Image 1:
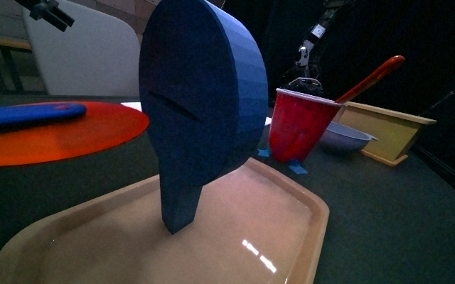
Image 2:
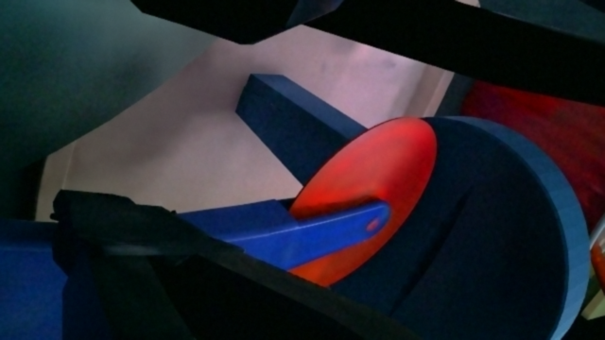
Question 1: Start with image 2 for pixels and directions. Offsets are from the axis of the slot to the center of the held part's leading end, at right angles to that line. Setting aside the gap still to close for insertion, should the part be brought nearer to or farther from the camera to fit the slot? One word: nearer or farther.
farther
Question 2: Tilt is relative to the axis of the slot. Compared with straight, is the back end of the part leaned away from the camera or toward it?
Away from the camera
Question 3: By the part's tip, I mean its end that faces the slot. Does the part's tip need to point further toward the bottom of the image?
No
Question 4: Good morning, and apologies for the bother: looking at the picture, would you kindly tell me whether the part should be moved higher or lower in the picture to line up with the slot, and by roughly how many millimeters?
Lower, by 16.7 mm
